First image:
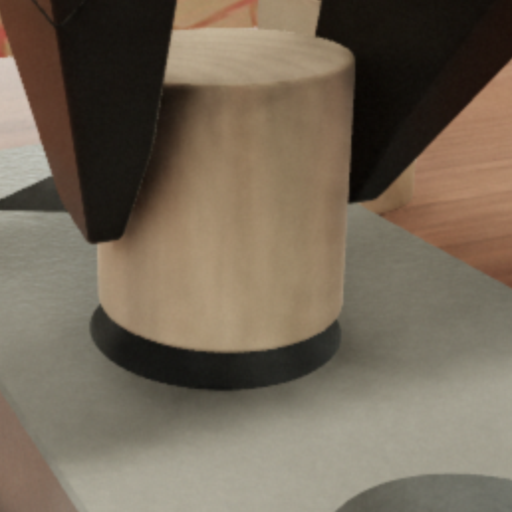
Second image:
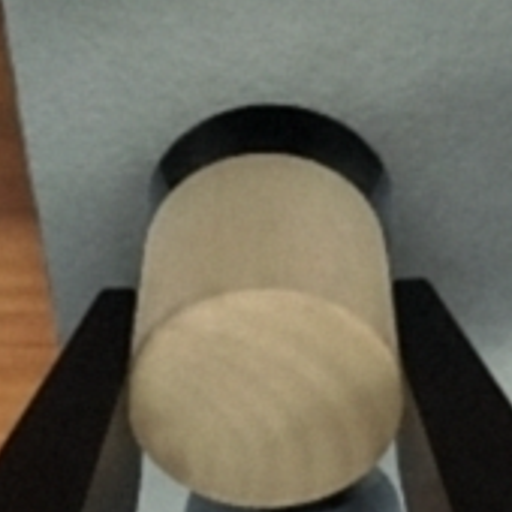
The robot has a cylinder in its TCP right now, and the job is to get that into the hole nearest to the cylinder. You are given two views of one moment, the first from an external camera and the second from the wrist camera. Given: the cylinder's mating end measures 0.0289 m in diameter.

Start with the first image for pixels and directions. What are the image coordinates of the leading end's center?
(218, 297)
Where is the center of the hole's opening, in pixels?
(212, 325)
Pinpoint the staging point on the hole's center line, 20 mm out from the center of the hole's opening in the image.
(214, 174)
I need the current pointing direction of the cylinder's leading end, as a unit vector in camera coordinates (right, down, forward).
[0.04, 0.94, 0.34]
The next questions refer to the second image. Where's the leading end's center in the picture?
(264, 256)
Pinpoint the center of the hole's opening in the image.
(269, 215)
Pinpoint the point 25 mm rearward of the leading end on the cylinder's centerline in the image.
(265, 381)
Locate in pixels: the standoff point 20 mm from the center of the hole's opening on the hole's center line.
(268, 309)
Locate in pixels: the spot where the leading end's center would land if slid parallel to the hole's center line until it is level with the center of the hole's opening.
(265, 233)
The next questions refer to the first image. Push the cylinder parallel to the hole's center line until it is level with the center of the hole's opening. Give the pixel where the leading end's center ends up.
(217, 335)
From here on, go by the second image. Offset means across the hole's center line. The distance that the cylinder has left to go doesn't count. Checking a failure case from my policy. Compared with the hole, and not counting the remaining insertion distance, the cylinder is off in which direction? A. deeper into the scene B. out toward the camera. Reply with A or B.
A
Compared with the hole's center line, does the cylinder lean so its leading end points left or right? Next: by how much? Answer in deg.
left, 1°
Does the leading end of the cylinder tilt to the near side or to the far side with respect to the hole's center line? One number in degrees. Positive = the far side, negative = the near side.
1
